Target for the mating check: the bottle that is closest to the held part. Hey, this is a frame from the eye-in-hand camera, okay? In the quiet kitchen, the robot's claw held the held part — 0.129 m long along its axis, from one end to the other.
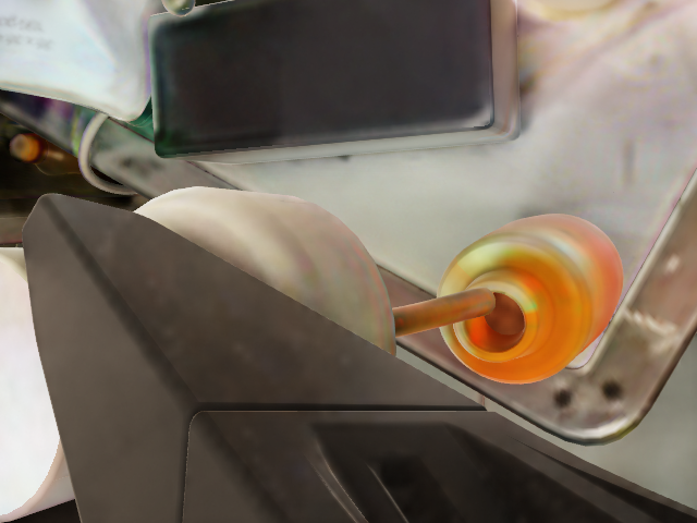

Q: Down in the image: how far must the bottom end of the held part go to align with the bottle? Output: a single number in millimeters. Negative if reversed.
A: 5.5
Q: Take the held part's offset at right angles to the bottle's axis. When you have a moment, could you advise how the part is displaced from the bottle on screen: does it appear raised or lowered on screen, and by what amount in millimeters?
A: Raised, 5.5 mm
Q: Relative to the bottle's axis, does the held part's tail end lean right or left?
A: left
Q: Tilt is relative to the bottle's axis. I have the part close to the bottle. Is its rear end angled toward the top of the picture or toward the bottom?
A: Top
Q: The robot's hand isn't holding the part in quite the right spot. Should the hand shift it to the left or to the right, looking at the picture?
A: It should shift it to the right.
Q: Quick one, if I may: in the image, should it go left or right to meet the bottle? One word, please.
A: right
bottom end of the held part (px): (483, 301)
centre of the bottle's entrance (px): (493, 321)
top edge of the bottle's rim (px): (494, 291)
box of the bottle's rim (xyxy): [463, 292, 524, 351]
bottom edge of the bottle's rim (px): (493, 351)
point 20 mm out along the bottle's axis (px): (472, 337)
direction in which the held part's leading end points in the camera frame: [0.49, 0.00, 0.87]
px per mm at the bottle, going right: 4.1
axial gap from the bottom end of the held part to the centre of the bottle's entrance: 3.6 mm
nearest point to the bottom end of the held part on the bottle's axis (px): (490, 324)
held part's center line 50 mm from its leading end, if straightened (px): (413, 342)
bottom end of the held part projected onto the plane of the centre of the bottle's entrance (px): (486, 298)
